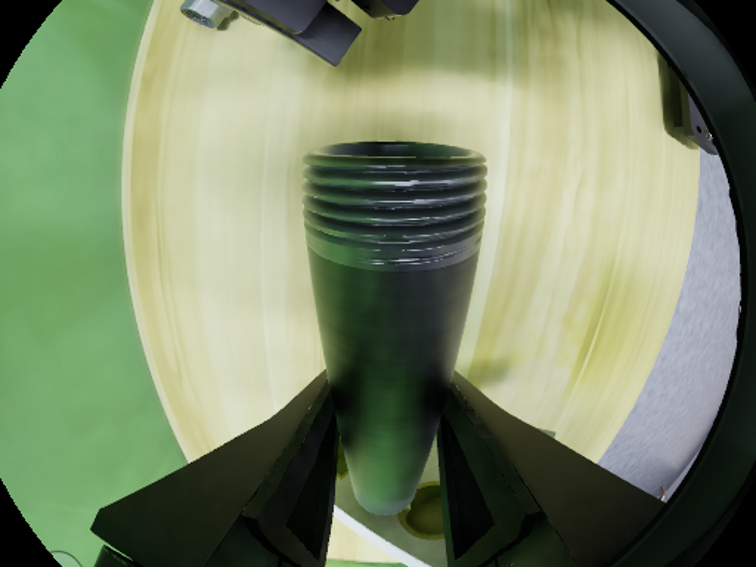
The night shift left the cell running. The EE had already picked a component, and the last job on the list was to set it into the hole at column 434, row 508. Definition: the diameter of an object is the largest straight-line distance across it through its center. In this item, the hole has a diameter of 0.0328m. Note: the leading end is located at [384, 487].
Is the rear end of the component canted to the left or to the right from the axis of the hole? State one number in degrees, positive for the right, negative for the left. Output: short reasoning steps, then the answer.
Leading end at [384, 487]
50 mm back along its center line: [386, 448]
If it were straight, that would be at [368, 423]
The difference has a component of 15.5 px to the right
At about 2.54 px/mm, that's 15.5 / 2.54 = 6.1 mm
Its rear end leans asin(6.1 / 50) = 7° that way, so its leading end points to the left
Final answer: 7
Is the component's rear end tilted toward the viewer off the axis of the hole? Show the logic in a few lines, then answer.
If it were straight, the component would be seen about 34° from end-on
It's seen about 18° from end-on
Its rear end leans 34 - 18 = 16° toward the viewer, so its leading end points away from the viewer
Final answer: yes
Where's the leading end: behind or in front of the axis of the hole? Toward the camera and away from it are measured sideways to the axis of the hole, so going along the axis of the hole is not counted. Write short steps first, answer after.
Leading end at [384, 487], hole at [434, 508]
Gap along the axis ≈ 14.7 mm
Pushed straight in, it lands at [388, 500]
Its miss has a component of 15.4 px away from the viewer
Scale that way ≈ 1.48 px/mm
Offset = 15.4 / 1.48 = 10.4 mm
Final answer: behind
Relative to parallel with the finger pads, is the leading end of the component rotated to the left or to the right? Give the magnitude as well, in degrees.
0 degrees
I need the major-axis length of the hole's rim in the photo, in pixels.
62 px
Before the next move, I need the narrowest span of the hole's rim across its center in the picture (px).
50 px
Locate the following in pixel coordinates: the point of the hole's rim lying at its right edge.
[464, 502]
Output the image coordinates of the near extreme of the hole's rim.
[439, 534]
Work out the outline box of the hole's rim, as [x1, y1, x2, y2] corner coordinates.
[403, 484, 465, 535]
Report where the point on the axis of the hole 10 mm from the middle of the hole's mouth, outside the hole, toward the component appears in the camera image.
[434, 500]
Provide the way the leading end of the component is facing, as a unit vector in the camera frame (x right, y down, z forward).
[0.00, 0.85, 0.53]
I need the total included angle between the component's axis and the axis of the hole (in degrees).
17 degrees
